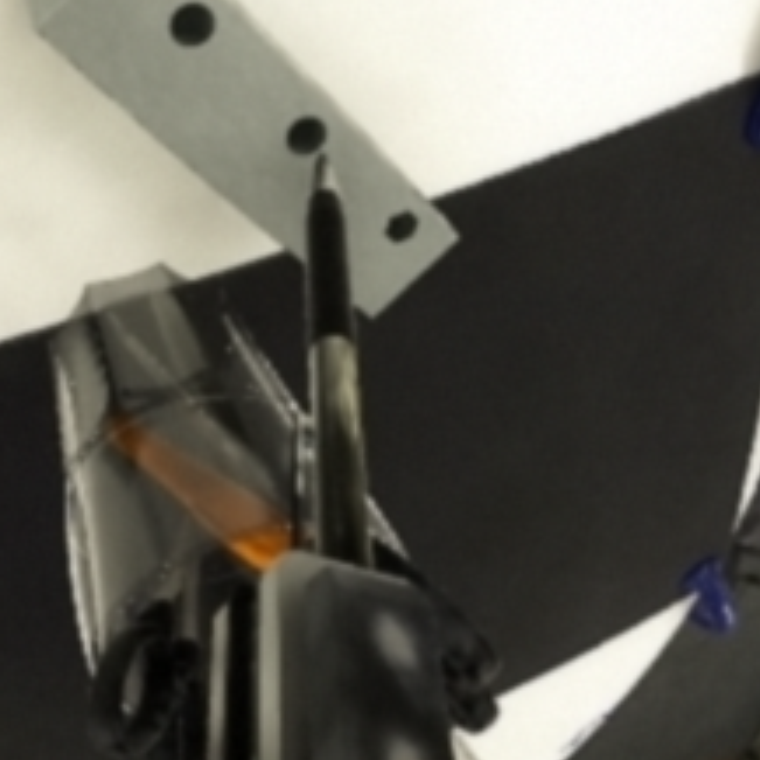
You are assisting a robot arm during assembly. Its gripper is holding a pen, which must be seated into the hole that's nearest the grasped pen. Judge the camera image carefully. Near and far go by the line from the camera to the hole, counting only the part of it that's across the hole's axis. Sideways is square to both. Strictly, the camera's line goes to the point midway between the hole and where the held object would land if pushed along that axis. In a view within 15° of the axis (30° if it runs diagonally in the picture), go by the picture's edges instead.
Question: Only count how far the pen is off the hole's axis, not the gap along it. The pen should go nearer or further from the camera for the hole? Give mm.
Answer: Nearer, 3.7 mm.
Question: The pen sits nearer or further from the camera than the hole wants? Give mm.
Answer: Further, 3.7 mm.
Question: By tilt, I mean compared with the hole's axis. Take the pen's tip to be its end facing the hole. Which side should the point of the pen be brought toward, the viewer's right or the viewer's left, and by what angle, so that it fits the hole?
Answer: The viewer's left, 17°
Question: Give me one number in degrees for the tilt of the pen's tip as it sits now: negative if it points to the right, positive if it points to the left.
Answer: -17°
